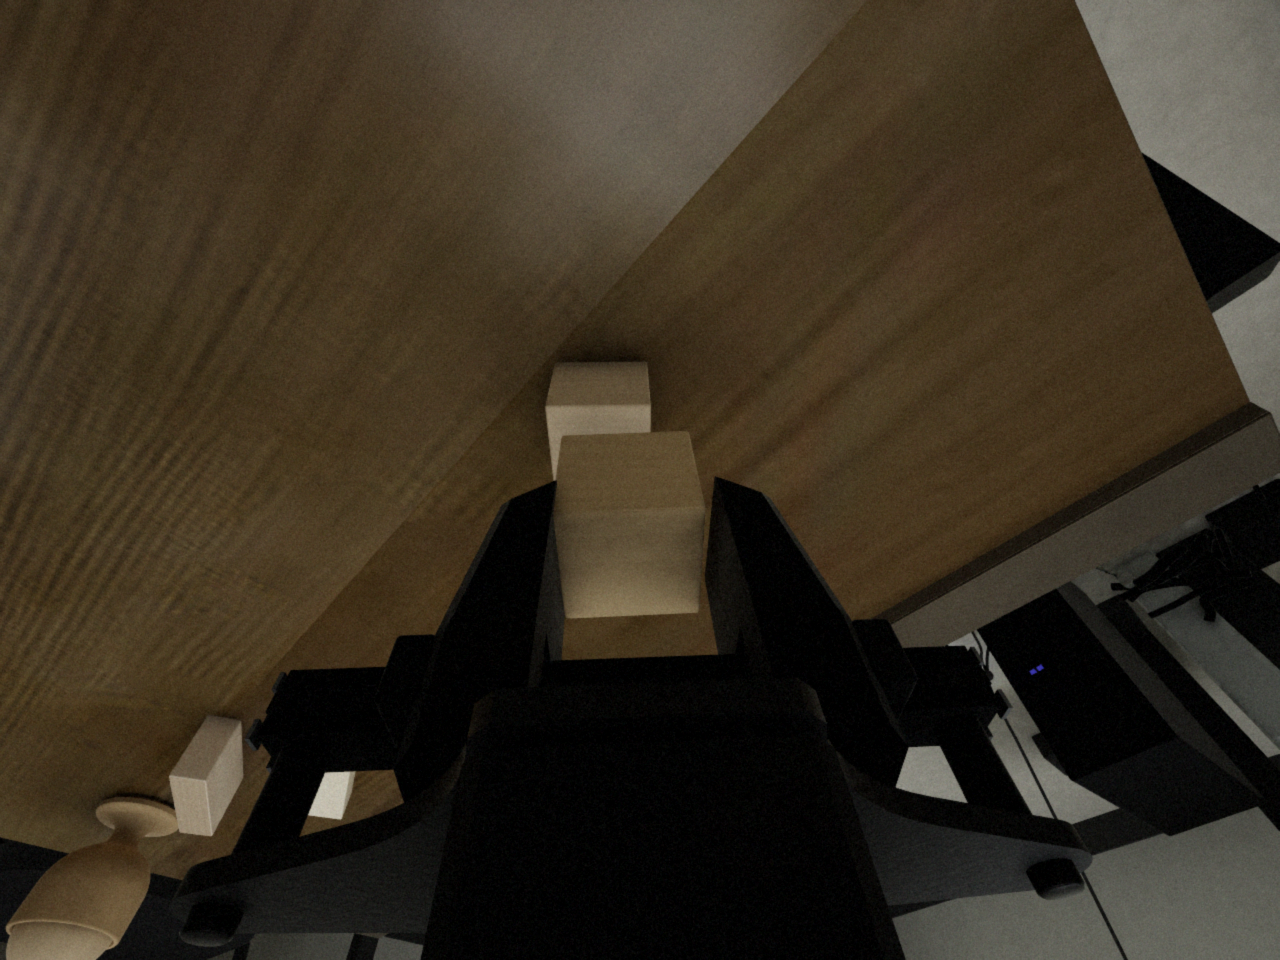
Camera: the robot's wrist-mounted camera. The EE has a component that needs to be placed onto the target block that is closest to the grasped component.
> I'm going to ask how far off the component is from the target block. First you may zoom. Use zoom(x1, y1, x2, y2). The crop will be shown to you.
zoom(480, 300, 790, 610)
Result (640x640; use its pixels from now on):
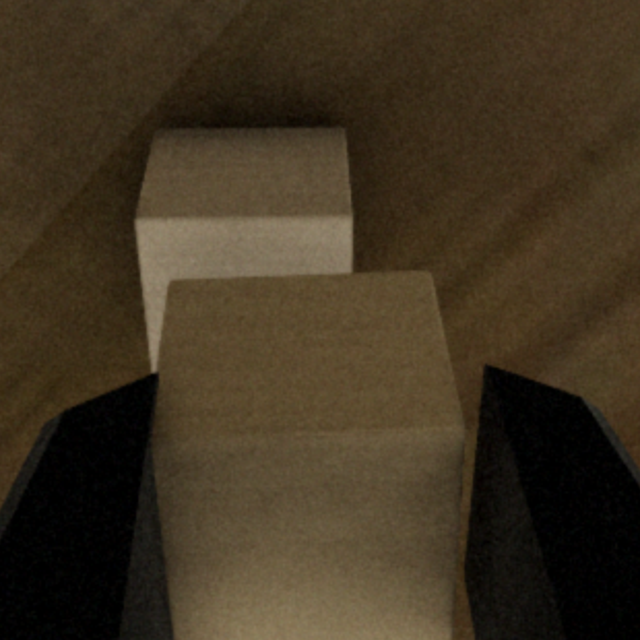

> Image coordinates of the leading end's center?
(303, 379)

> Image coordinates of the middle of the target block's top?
(247, 310)

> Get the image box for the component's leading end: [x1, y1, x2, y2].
[167, 267, 431, 479]

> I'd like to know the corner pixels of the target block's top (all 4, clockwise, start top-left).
(132, 218), (353, 216), (351, 392), (152, 395)

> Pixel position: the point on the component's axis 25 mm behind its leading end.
(309, 531)

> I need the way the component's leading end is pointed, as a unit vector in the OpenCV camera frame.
[-0.04, -0.58, 0.82]

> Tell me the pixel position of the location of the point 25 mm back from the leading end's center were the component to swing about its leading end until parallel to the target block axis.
(305, 534)

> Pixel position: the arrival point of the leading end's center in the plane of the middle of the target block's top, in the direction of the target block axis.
(302, 261)

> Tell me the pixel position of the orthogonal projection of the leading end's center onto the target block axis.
(240, 432)

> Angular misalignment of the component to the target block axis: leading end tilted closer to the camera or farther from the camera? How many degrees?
Farther, 0.9 degrees

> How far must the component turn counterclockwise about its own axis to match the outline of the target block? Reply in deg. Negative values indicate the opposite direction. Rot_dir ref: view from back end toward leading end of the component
-1.1

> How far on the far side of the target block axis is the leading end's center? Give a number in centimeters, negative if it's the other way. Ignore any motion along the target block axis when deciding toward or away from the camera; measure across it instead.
-0.8

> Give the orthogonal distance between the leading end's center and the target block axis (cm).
1.1 cm
